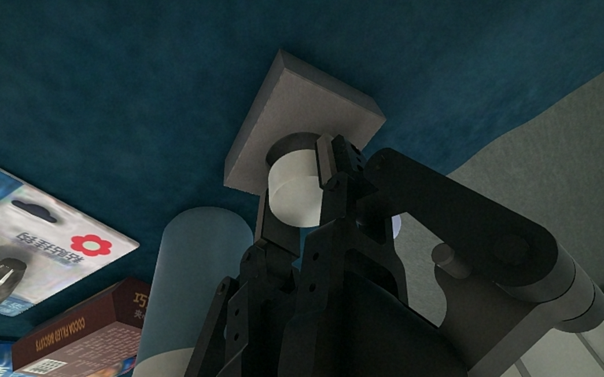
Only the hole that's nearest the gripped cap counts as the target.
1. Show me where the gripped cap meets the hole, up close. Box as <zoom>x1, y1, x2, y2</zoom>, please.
<zoom>220, 110, 370, 260</zoom>
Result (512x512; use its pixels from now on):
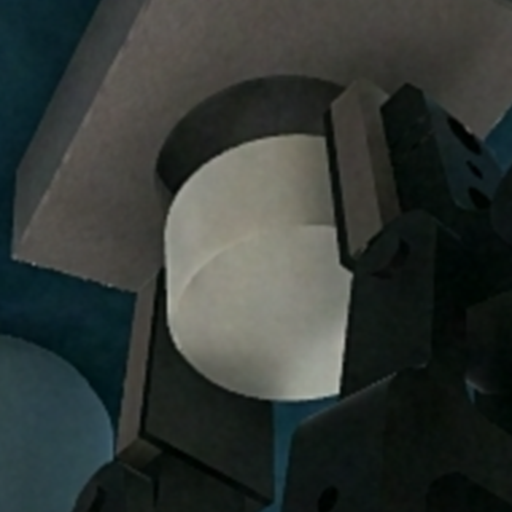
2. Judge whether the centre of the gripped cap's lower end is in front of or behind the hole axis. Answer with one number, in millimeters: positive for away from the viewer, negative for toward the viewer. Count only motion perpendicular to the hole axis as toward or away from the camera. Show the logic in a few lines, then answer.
Leading end at (288, 234), hole at (276, 178)
Gap along the axis ≈ 15.9 mm
Pushed straight in, it lands at (273, 167)
Its miss has a component of 10.6 px toward the viewer
Scale that way ≈ 4.89 px/mm
Offset = 10.6 / 4.89 = 2.2 mm
Answer: -2.2
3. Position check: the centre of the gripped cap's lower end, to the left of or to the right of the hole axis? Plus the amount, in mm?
0.1 mm left
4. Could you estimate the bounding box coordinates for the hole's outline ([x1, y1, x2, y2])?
[154, 74, 394, 266]
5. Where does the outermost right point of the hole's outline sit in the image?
(395, 151)
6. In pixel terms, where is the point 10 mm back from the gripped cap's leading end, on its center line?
(295, 281)
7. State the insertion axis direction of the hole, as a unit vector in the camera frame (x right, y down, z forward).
[-0.14, -0.68, 0.71]
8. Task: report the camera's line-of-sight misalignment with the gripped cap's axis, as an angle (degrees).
42
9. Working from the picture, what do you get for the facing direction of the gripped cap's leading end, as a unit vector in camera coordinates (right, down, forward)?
[-0.09, -0.69, 0.72]
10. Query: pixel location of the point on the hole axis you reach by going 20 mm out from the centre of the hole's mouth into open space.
(295, 263)
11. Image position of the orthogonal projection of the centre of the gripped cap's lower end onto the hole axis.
(291, 244)
